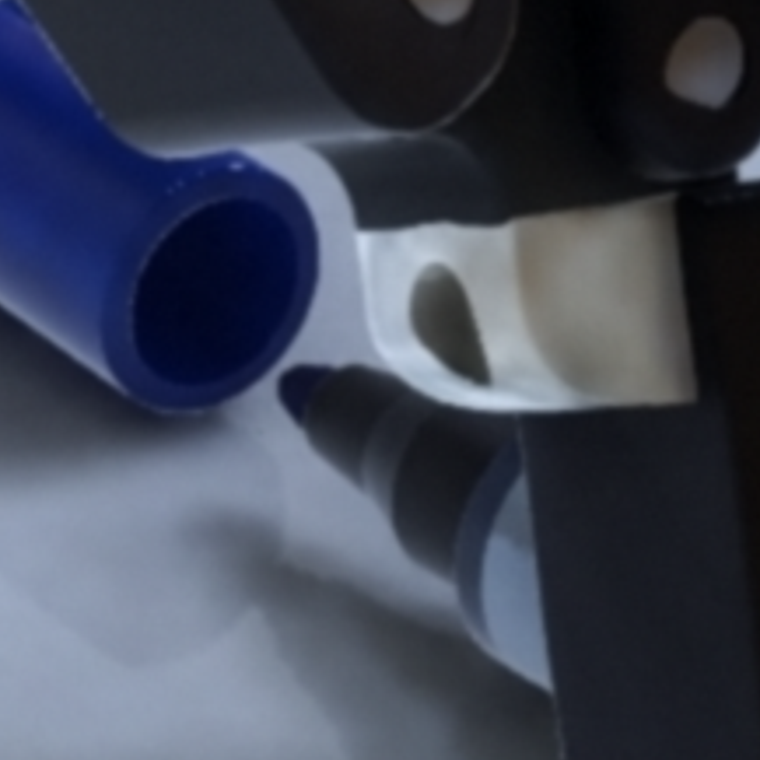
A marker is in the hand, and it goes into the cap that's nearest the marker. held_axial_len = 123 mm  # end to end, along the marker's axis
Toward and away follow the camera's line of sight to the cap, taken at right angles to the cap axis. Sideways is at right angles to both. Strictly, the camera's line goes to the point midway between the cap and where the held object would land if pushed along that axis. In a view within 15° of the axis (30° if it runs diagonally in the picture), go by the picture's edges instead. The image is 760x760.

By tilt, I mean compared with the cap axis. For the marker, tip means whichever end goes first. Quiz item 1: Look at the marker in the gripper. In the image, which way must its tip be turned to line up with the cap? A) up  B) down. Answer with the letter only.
A
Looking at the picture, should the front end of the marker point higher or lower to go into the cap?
higher
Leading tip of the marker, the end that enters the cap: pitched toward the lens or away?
Away
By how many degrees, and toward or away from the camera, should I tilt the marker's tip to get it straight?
3 degrees, toward the camera.
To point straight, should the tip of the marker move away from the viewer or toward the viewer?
toward
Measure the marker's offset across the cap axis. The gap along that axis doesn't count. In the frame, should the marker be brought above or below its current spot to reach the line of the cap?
Above
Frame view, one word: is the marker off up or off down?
down
